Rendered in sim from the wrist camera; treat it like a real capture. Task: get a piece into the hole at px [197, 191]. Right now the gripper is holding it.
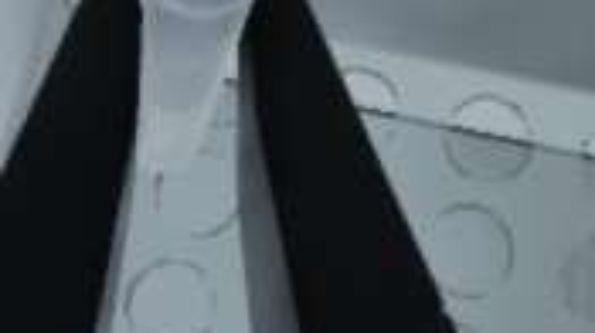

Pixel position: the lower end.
(164, 137)
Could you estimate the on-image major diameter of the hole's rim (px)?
88 px
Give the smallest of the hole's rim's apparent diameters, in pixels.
82 px
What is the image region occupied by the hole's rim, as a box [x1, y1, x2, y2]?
[156, 149, 240, 234]
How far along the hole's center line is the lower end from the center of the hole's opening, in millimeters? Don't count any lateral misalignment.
Can't tell exactly from nearly end-on: roughly 0 to 19 mm. A side view would help.
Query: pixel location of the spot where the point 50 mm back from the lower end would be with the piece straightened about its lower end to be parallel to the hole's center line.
(86, 47)
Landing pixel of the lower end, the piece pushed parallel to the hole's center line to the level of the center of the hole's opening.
(179, 154)
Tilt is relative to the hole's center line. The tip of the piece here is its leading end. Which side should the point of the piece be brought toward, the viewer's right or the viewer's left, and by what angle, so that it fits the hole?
The viewer's right, 10.9°
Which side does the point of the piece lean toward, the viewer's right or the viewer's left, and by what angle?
The viewer's left, 10.9°
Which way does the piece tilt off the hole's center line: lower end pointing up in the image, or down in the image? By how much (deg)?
Up, 0.7°
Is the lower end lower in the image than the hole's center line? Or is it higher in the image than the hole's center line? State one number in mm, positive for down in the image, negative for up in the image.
-5.2
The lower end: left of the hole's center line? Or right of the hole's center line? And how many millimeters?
Left, 2.7 mm
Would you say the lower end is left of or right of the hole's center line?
Left
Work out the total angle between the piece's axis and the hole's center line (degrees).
10.9°
